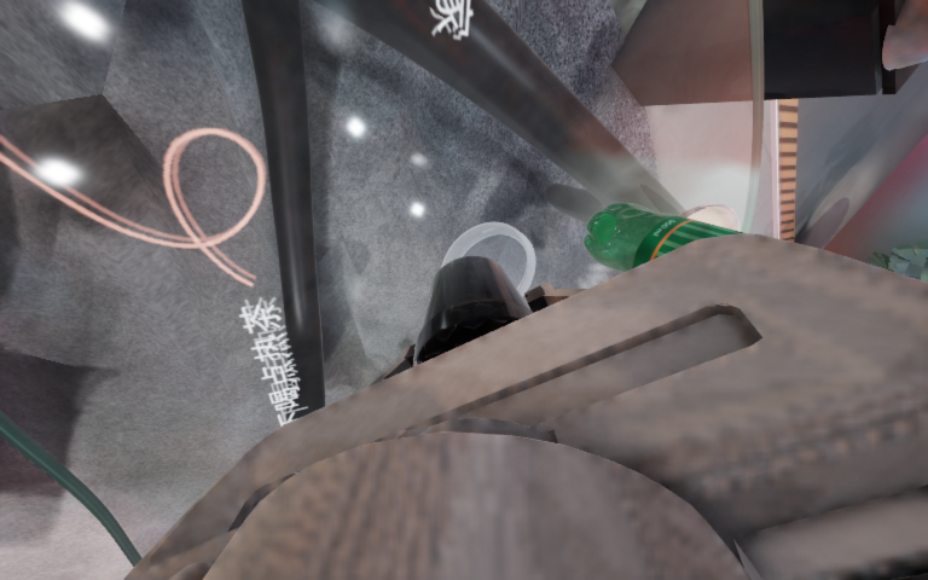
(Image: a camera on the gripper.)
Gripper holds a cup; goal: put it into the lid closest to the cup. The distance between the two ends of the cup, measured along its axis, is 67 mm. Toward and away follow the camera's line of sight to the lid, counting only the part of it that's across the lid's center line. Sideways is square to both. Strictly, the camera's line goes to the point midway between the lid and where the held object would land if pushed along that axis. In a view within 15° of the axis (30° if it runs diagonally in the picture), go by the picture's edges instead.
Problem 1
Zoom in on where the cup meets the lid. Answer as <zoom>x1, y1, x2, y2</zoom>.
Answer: <zoom>340, 120, 620, 400</zoom>
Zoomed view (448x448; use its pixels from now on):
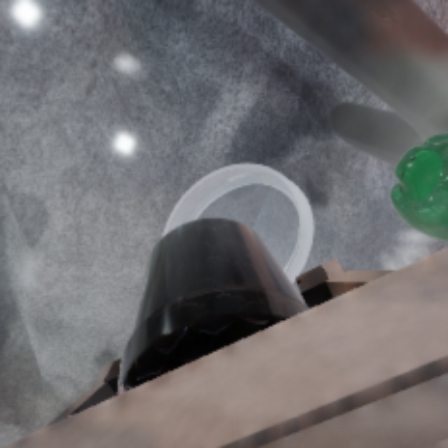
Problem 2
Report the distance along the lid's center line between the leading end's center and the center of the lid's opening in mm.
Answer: 9 mm
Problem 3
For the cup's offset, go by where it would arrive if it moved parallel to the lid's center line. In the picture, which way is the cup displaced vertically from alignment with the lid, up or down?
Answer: Down
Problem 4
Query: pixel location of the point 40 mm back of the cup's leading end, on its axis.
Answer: x=221, y=339
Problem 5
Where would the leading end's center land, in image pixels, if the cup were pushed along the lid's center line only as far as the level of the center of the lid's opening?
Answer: x=200, y=263
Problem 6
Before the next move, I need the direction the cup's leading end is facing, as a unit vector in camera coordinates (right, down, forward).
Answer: [-0.08, -0.55, 0.83]
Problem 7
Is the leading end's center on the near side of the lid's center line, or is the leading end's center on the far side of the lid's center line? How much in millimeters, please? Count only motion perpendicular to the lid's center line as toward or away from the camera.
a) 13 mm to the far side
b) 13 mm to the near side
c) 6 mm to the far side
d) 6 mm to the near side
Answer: b
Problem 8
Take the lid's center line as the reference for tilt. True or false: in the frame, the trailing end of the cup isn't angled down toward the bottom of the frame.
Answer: False
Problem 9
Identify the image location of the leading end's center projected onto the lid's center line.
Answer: x=257, y=260
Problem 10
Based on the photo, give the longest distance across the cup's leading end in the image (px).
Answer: 127 px
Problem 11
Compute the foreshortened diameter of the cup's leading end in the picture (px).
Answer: 104 px
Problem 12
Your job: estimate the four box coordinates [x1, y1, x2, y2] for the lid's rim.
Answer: [182, 184, 305, 311]
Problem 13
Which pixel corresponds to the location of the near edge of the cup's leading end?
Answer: x=168, y=230
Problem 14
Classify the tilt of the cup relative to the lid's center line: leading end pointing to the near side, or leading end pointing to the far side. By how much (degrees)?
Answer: Far side, 9°
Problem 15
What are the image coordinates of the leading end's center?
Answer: x=209, y=272
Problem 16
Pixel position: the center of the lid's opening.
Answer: x=247, y=251
